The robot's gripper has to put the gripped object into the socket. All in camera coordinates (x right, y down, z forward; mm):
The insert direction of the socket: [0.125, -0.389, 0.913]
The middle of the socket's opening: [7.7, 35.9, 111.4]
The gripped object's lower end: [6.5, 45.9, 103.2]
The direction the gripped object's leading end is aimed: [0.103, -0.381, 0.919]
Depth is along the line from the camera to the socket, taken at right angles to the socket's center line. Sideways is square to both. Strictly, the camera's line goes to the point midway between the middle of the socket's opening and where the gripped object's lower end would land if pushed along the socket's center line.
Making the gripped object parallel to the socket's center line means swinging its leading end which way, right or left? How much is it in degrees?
1° right
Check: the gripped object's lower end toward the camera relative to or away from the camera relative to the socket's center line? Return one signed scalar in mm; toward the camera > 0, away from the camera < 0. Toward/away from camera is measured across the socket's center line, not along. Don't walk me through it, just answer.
-6
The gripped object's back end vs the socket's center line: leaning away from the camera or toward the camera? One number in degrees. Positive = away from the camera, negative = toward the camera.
-1
